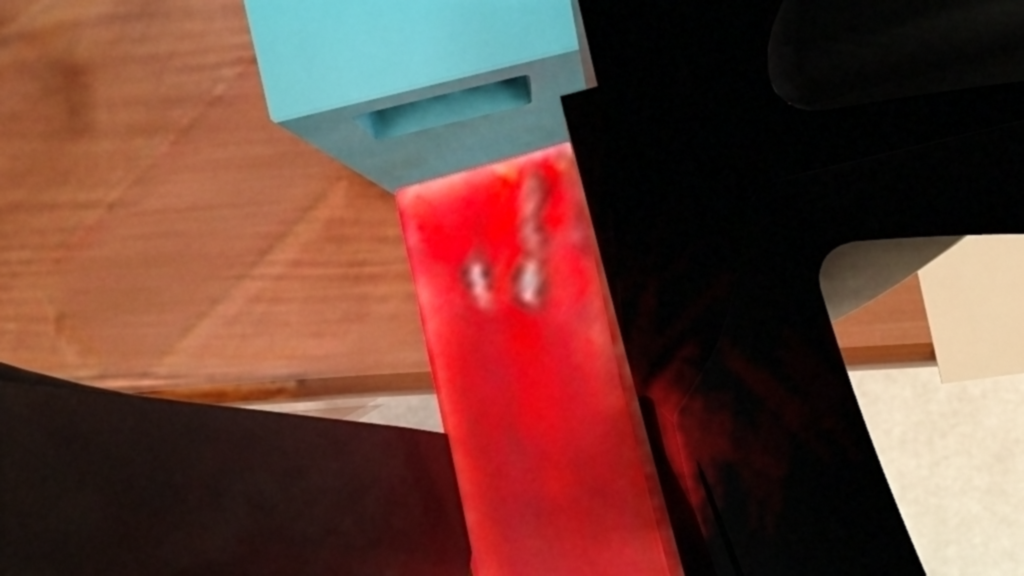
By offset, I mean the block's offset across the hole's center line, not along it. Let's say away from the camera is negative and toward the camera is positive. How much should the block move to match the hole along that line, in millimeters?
-9 mm

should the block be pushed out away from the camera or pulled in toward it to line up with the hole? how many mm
pushed out away from the camera, 9 mm

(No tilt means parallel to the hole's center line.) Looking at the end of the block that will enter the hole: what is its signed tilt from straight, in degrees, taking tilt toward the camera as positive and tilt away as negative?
-4°

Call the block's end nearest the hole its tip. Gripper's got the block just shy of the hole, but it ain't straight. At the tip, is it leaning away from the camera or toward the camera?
Away

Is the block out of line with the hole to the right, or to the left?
right
